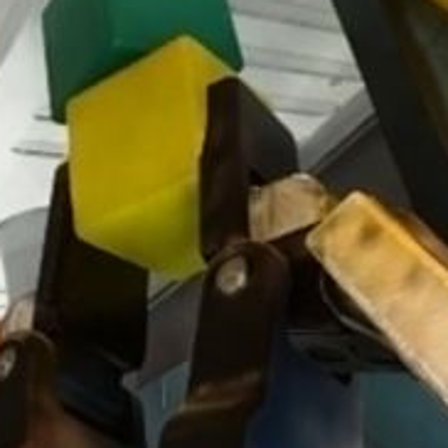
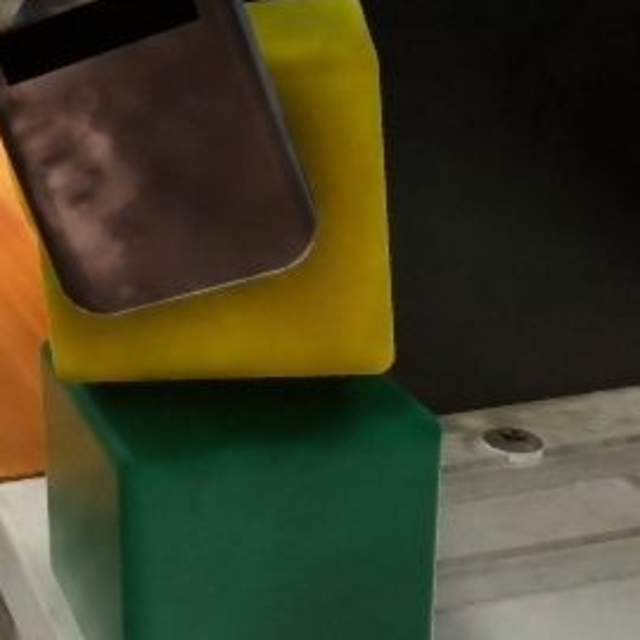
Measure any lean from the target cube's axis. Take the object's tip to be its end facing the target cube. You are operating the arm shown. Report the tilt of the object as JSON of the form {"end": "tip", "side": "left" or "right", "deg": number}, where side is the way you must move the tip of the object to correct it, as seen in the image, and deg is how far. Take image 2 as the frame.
{"end": "tip", "side": "left", "deg": 6}
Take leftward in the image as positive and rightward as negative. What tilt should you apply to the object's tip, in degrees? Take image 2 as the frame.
6°
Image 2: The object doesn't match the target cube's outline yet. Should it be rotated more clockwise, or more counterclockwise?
It should be rotated more counterclockwise.
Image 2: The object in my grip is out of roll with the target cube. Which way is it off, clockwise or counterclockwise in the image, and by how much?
Clockwise, by 24°.
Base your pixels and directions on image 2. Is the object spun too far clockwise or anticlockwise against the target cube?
clockwise
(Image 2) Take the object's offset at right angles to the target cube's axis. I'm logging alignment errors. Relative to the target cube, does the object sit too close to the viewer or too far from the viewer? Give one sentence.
It sits too far from the viewer.
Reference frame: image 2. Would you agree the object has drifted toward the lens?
No
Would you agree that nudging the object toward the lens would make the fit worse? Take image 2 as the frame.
No
